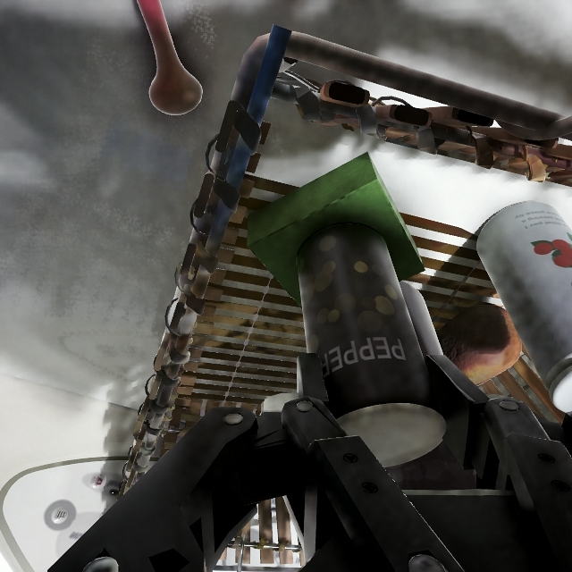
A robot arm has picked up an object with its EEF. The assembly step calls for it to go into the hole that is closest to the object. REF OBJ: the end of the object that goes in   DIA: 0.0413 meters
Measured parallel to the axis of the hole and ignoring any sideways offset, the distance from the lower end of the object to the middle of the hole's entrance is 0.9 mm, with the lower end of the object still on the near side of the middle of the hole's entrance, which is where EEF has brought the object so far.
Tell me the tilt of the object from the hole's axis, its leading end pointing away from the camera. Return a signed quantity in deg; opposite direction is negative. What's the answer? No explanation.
-1
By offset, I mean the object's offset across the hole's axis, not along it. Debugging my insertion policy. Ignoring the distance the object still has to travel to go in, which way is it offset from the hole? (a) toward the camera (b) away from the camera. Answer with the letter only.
a
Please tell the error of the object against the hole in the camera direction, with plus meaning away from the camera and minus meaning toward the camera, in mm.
-2.0 mm
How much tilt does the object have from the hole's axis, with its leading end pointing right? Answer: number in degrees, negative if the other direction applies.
-1
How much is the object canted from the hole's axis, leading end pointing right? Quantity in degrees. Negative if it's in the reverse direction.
-1
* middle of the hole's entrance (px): [341, 258]
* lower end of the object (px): [341, 256]
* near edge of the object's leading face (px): [334, 222]
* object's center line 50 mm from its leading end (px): [361, 343]
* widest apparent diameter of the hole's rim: 93 px
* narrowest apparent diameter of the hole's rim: 67 px
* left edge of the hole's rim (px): [296, 268]
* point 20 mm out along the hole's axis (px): [347, 289]
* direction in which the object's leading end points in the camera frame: [-0.07, -0.71, 0.71]
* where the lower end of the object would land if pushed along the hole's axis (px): [341, 255]
